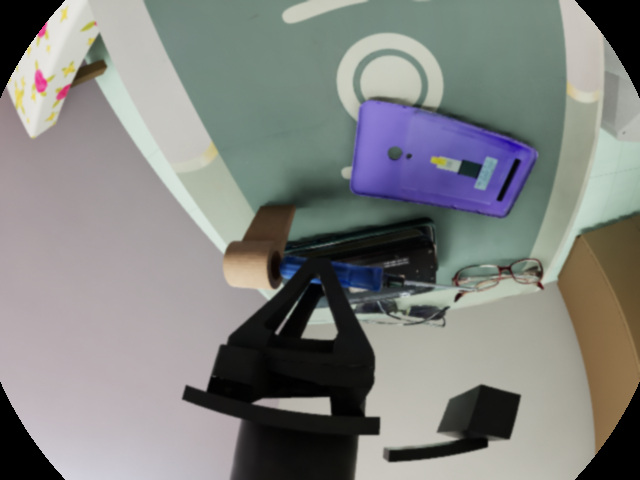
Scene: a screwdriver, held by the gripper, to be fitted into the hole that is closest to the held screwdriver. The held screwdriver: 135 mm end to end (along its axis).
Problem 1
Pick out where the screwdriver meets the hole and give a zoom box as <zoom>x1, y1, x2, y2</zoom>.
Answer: <zoom>260, 210, 370, 320</zoom>
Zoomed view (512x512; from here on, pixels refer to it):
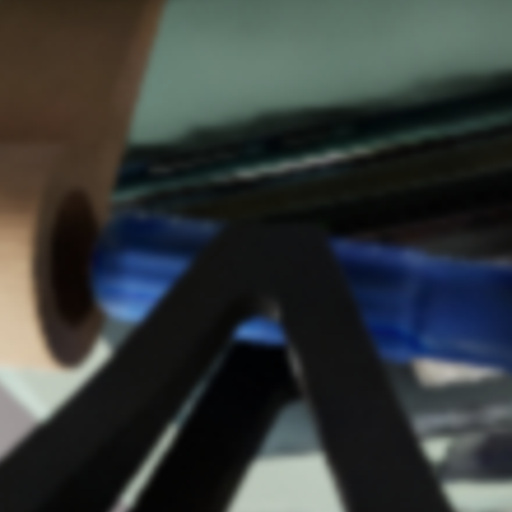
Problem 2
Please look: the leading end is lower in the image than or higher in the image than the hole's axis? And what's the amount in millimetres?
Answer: 0.2 mm lower
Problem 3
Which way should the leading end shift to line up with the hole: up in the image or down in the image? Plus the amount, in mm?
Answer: 0.2 mm up
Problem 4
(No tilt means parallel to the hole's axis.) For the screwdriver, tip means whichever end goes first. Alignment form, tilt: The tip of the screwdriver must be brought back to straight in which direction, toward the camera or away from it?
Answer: The tip must be brought back 5° toward the camera.
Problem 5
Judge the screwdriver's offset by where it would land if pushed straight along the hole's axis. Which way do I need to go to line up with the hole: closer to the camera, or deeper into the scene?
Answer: Closer to the camera.
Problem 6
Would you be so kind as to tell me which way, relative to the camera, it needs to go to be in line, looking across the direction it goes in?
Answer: Toward the camera
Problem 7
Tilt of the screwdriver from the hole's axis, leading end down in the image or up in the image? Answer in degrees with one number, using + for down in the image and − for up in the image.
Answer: -6
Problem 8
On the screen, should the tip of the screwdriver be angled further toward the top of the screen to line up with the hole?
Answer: No
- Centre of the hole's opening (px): (76, 258)
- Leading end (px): (103, 260)
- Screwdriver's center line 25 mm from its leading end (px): (260, 284)
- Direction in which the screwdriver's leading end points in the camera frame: [-0.95, -0.10, 0.28]
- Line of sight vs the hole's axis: 69°
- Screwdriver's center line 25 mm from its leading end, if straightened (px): (265, 264)
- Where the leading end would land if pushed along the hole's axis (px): (87, 259)
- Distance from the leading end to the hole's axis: 4.7 mm
